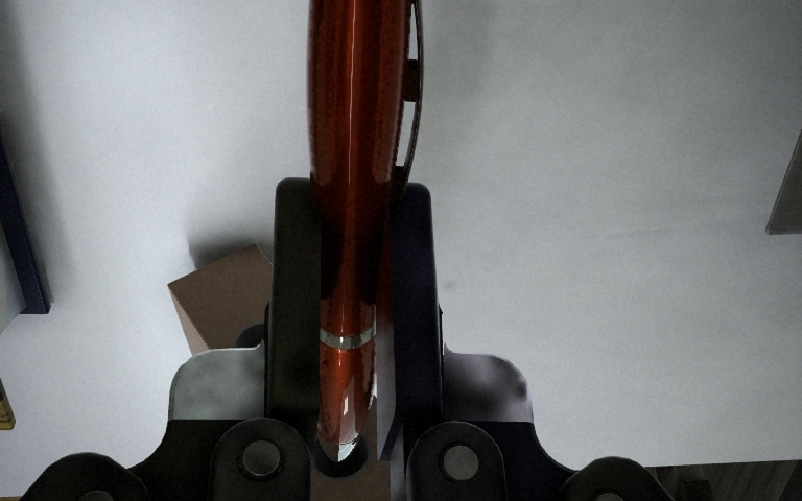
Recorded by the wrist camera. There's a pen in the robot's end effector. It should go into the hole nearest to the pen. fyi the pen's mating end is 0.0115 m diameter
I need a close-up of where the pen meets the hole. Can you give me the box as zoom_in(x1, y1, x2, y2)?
zoom_in(200, 261, 440, 501)
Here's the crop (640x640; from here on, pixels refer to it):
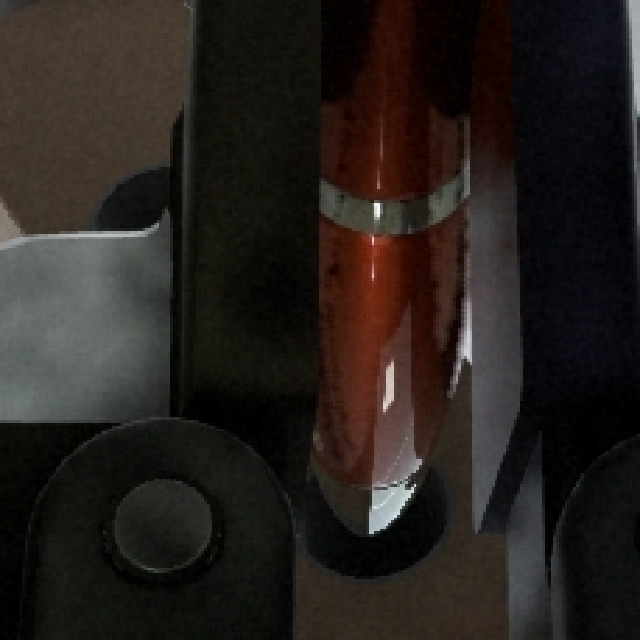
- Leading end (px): (368,516)
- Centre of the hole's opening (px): (372,511)
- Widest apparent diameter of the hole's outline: 154 px
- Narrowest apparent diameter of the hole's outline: 129 px
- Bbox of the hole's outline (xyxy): [296, 447, 448, 577]
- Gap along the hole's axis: 3.1 mm
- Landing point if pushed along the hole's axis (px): (372,537)

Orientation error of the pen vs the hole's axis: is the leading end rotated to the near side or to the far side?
Far side

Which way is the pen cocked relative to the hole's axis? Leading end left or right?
Left

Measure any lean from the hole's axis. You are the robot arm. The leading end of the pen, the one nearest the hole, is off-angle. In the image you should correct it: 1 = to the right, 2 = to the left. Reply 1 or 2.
1

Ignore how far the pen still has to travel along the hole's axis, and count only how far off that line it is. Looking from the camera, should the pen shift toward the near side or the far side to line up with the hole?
Far side

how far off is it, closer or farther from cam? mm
closer, 2.5 mm
